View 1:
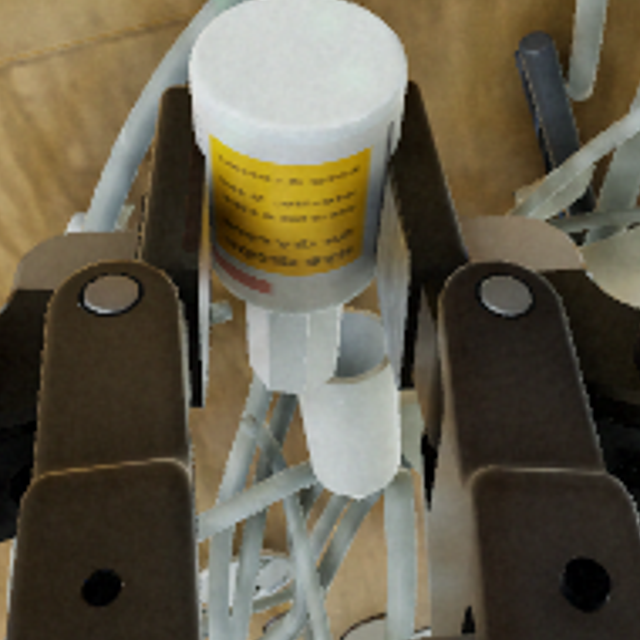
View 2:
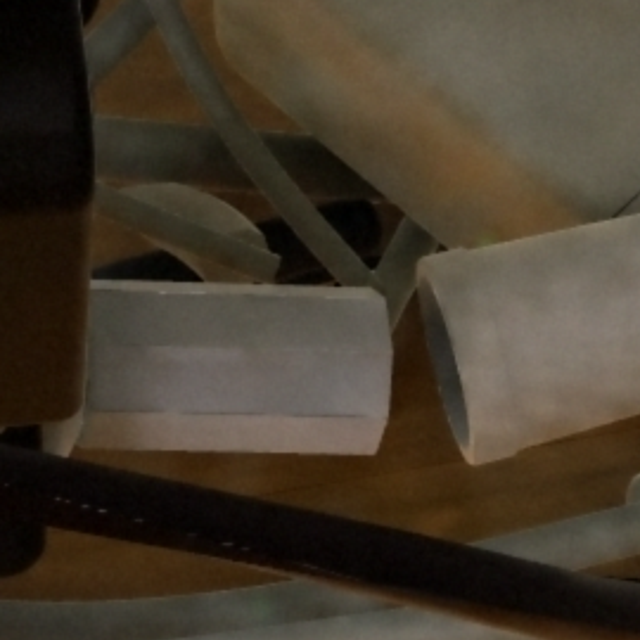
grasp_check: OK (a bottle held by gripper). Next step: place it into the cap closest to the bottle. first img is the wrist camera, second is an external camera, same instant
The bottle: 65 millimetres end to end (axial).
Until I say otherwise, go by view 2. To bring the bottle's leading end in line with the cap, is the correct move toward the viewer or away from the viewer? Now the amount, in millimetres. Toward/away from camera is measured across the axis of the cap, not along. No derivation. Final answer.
12.4 mm away
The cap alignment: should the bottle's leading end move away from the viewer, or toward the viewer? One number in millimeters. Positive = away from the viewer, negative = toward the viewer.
+12.4
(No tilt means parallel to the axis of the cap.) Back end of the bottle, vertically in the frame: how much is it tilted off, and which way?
15°, up
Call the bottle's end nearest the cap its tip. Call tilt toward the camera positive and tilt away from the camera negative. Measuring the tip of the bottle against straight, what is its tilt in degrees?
-7°
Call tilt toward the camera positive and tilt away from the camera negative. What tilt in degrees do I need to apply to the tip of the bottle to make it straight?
+7°
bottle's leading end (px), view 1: (294, 354)
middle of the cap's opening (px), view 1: (342, 344)
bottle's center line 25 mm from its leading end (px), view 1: (295, 261)
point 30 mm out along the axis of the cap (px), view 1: (326, 204)
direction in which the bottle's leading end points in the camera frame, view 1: [-0.02, 0.73, 0.68]
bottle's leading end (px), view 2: (373, 370)
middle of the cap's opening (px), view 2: (444, 362)
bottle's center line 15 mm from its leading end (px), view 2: (206, 366)
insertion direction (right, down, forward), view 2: [0.96, -0.25, 0.15]
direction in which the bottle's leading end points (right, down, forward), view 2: [0.96, 0.02, 0.27]
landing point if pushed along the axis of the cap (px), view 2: (459, 349)
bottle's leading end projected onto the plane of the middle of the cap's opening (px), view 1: (299, 389)
